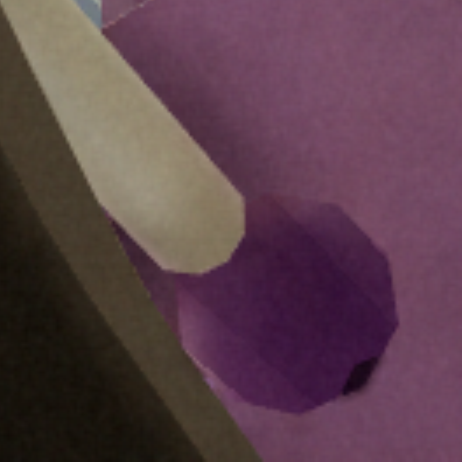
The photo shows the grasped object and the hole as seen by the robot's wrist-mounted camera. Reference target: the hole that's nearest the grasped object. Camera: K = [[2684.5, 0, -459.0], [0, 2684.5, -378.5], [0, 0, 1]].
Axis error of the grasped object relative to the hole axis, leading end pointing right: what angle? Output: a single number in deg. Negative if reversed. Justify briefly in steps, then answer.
Leading end at (199, 230)
10 mm back along its center line: (112, 133)
If it were straight, that would be at (133, 166)
The difference has a component of 18.7 px left
At about 21.43 px/mm, that's 18.7 / 21.43 = 0.9 mm
Its tail end leans asin(0.9 / 10) = 5° that way, so its leading end points right
Answer: 5
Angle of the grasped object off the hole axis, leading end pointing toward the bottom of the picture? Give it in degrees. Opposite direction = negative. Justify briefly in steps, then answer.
Leading end at (199, 230)
10 mm back along its center line: (112, 133)
If it were straight, that would be at (133, 166)
The difference has a component of 38.6 px toward the top of the picture
At about 21.04 px/mm, that's 38.6 / 21.04 = 1.8 mm
Its tail end leans asin(1.8 / 10) = 10° that way, so its leading end points toward the bottom of the picture
Answer: 10
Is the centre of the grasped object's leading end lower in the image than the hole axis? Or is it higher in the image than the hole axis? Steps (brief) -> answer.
Leading end at (199, 230), hole at (283, 301)
Gap along the axis ≈ 7.2 mm
Pushed straight in, it lands at (242, 271)
Its miss has a component of 35.6 px toward the top of the picture
Scale that way ≈ 19.87 px/mm
Offset = 35.6 / 19.87 = 1.8 mm
Answer: Higher
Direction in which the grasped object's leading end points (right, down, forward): [0.55, 0.58, 0.60]
